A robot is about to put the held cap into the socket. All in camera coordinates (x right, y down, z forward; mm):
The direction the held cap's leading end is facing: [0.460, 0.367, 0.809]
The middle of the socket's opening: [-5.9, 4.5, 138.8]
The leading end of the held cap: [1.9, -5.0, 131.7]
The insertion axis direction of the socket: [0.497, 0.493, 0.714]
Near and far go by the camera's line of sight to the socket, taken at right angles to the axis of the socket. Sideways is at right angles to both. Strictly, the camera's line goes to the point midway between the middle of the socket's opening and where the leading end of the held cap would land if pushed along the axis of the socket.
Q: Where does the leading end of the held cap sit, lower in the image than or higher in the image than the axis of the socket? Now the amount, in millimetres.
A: Higher, 12.2 mm
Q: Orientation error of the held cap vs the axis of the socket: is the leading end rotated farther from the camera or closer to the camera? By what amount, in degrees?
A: Farther, 9°
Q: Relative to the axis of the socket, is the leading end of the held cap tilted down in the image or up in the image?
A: Up
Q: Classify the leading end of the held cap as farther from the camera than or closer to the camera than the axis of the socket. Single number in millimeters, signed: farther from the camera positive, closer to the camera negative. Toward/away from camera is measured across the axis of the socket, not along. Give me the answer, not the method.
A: -4.4
